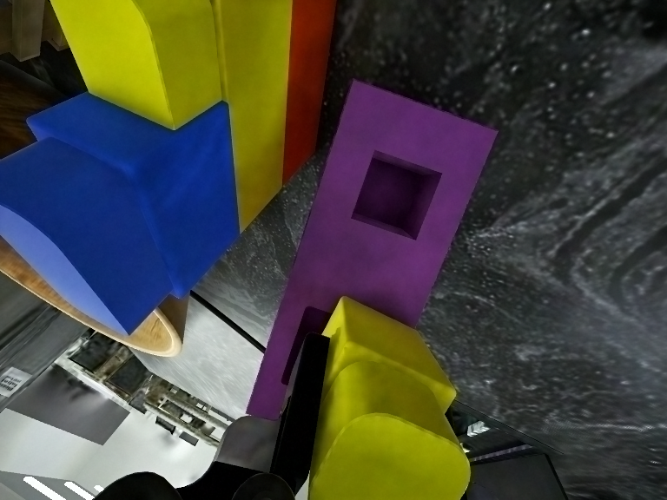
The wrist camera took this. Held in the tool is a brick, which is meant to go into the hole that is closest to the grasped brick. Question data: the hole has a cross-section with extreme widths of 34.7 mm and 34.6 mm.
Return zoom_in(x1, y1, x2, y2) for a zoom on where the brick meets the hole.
zoom_in(240, 90, 650, 500)
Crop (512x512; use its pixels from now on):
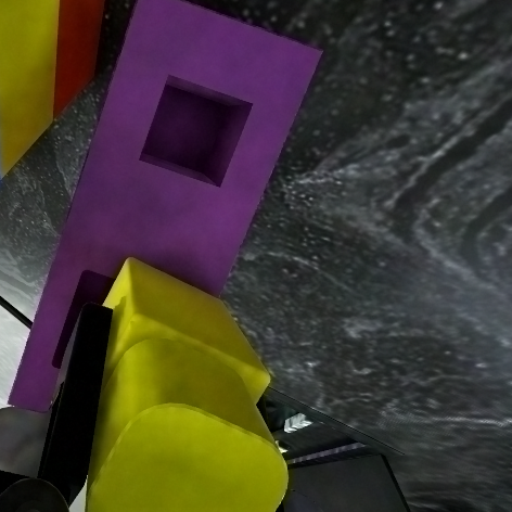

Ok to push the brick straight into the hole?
No. Tilt the brick's tail end 2 deg left and 2 deg farther from the camera, pivoting on its leading end. Turn it 8 deg counterclockwise, as seen from its tail end. Move the brick 9.9 mm left and 6.2 mm farther from the camera. Then slide it straight in.

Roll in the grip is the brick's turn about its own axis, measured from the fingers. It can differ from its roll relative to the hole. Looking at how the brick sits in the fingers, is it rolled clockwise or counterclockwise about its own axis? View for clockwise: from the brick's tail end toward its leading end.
clockwise
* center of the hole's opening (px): (119, 335)
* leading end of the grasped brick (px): (151, 324)
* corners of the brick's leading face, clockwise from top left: (128, 255), (224, 301), (173, 389), (80, 346)

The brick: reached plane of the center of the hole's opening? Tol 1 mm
no
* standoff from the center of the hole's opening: 4.7 mm
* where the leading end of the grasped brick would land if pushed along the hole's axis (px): (151, 316)
